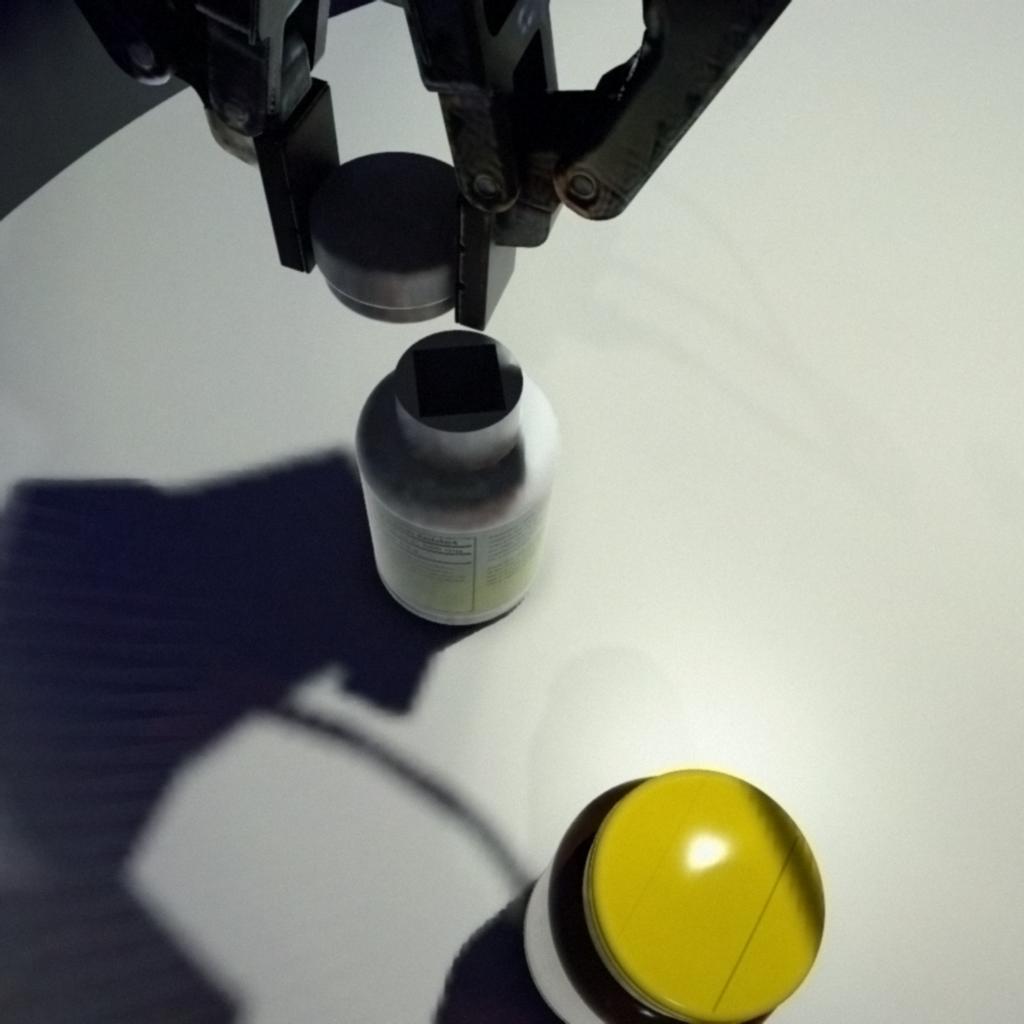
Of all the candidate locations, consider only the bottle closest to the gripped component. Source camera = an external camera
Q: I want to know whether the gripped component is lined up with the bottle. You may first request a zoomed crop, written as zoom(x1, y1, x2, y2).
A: zoom(200, 130, 630, 560)
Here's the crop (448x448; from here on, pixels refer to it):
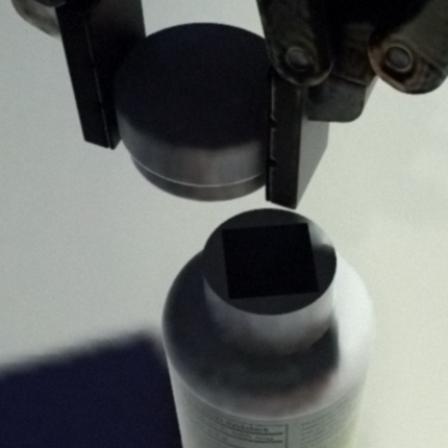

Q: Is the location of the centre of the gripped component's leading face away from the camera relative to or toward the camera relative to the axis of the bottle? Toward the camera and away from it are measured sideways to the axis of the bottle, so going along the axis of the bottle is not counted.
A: Away

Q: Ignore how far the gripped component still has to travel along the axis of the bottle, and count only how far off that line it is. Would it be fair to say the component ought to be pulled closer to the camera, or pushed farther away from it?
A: pulled

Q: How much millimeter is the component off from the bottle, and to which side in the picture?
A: 12.8 mm to the left

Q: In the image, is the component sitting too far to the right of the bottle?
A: No
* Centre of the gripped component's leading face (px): (208, 141)
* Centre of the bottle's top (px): (269, 259)
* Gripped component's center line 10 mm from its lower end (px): (207, 107)
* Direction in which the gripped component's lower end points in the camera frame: [-0.07, 0.50, 0.86]
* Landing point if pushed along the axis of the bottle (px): (213, 198)
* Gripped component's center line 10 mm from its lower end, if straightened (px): (206, 107)
